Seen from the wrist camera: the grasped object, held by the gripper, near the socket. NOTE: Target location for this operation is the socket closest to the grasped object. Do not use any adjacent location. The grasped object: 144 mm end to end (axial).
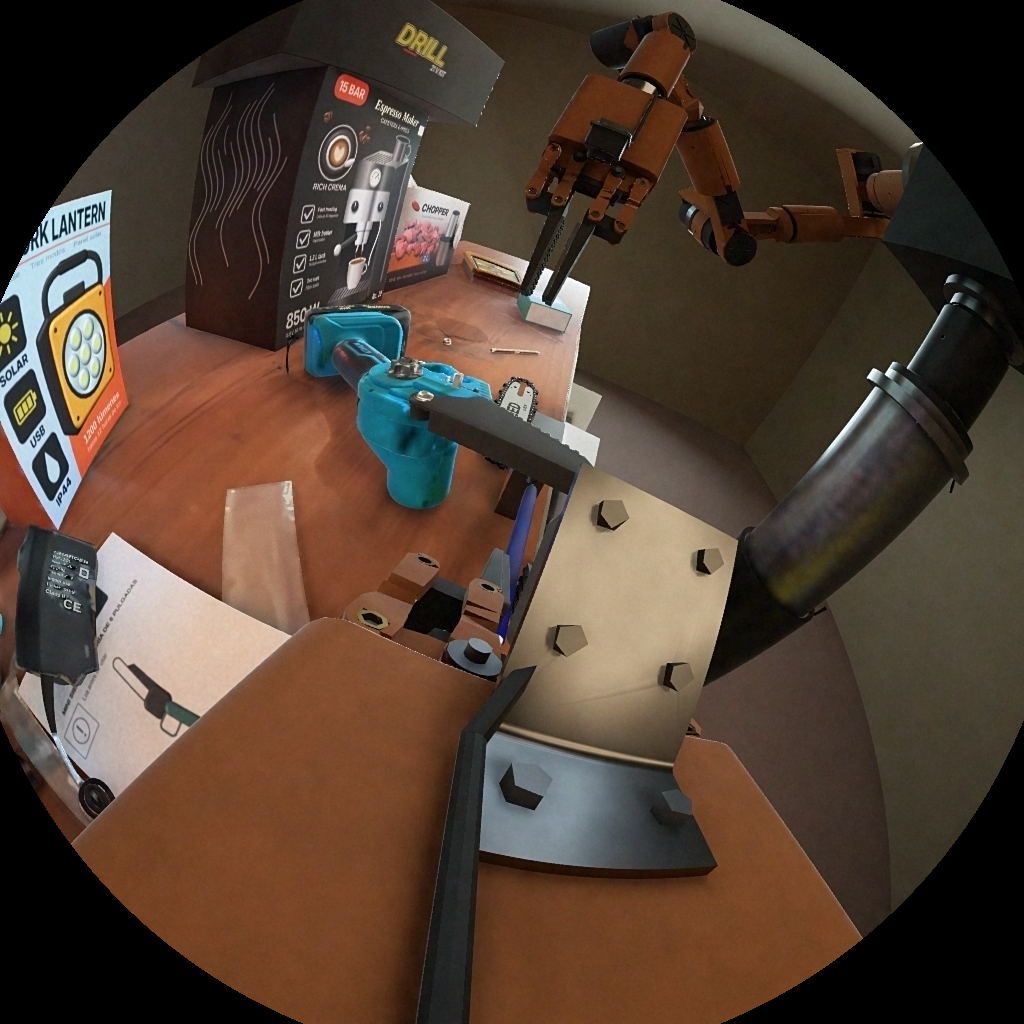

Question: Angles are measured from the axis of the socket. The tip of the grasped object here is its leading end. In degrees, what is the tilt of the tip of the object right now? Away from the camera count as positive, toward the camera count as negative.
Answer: +12°
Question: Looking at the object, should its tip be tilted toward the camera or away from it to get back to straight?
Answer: toward
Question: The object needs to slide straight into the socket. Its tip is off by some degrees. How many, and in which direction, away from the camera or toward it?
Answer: 12 degrees, away from the camera.
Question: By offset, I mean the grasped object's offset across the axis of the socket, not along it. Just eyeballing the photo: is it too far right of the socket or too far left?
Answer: It's too far right.
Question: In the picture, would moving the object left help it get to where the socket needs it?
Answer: Yes
